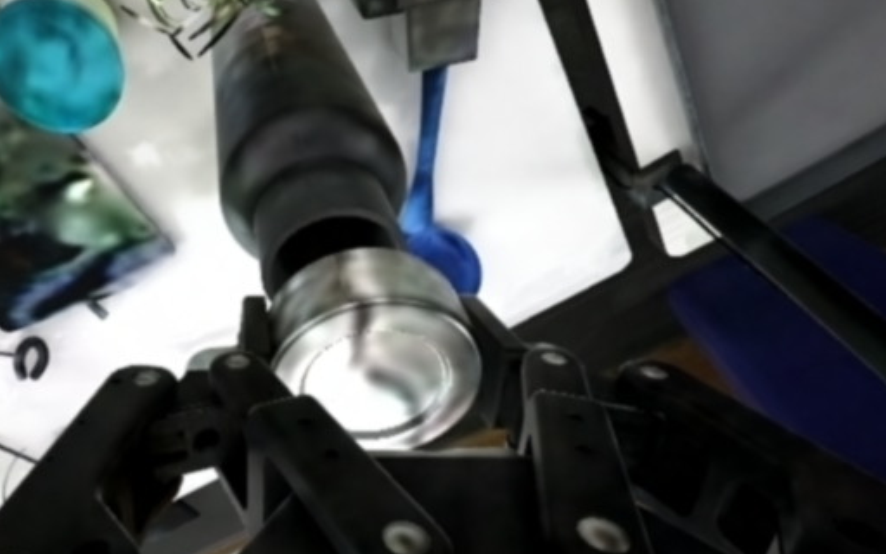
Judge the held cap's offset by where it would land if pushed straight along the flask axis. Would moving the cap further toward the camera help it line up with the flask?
Yes
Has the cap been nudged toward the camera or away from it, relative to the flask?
Away from it
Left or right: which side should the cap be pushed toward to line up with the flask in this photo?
left
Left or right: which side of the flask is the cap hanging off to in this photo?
right
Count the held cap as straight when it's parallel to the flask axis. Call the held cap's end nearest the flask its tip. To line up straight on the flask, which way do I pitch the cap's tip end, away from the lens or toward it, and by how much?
Toward the lens, 7°
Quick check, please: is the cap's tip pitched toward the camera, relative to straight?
No
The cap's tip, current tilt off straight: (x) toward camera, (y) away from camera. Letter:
y
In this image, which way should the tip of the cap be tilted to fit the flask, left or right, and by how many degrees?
Left, 2 degrees
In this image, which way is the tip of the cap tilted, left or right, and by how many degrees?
Right, 2 degrees
